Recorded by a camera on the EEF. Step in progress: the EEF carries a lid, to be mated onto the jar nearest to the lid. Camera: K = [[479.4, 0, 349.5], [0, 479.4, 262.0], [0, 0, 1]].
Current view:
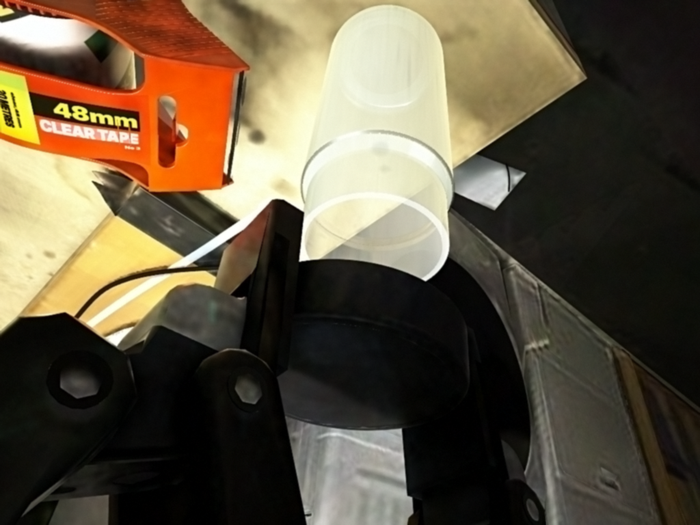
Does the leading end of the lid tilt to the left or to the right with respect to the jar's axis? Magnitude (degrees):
right, 1°
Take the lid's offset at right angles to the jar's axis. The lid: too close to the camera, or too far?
Too close
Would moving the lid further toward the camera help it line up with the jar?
No
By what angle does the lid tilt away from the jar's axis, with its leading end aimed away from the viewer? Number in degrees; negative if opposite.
0
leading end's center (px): (348, 333)
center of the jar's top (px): (372, 248)
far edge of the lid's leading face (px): (345, 384)
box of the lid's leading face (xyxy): [234, 257, 467, 386]
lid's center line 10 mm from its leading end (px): (343, 374)
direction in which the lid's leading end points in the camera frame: [0.10, -0.76, 0.64]
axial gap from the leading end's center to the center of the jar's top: 31 mm
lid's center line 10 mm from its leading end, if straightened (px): (344, 374)
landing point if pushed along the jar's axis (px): (358, 231)
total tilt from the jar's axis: 1°
